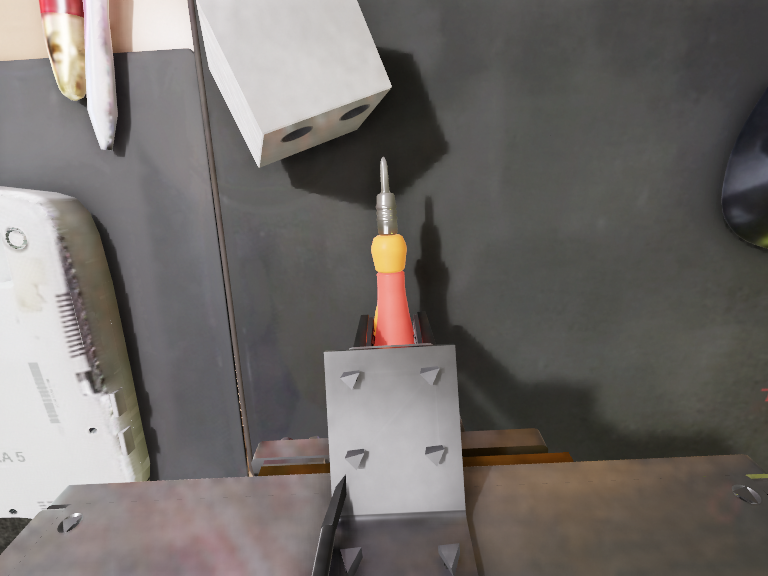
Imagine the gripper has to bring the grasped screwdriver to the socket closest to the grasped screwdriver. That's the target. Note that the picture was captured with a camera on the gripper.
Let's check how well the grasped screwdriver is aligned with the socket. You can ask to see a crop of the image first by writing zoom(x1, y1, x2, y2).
zoom(320, 70, 500, 250)
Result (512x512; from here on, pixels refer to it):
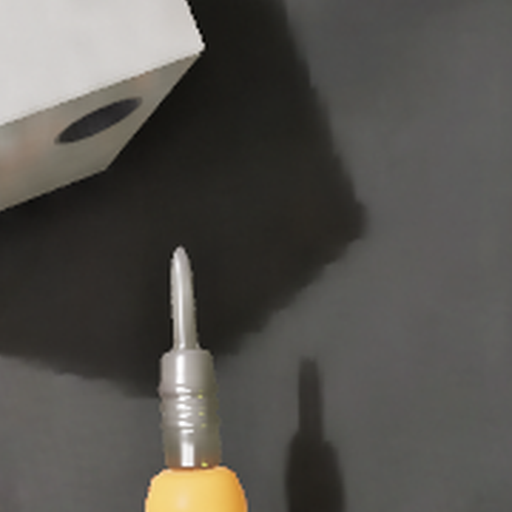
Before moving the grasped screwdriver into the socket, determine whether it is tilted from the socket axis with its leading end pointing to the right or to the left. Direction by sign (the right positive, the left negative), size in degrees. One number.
20
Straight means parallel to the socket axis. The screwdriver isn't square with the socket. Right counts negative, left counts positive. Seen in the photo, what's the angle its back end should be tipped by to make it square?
-20°
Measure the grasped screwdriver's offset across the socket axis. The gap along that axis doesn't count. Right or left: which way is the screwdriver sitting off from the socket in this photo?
right
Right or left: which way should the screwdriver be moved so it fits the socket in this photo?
left
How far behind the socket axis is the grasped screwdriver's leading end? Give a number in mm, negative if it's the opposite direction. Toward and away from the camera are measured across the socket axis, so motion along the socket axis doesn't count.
0
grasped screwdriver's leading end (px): (179, 247)
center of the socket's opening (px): (98, 121)
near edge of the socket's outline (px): (93, 111)
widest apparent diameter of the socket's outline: 90 px
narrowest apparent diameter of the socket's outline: 21 px
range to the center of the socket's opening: 18.5 cm
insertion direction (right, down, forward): [-0.41, -0.89, -0.20]
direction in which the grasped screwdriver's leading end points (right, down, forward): [-0.07, -0.98, -0.21]
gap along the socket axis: 22 mm
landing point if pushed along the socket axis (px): (121, 110)
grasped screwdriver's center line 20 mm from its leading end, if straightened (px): (230, 365)
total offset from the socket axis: 4 mm
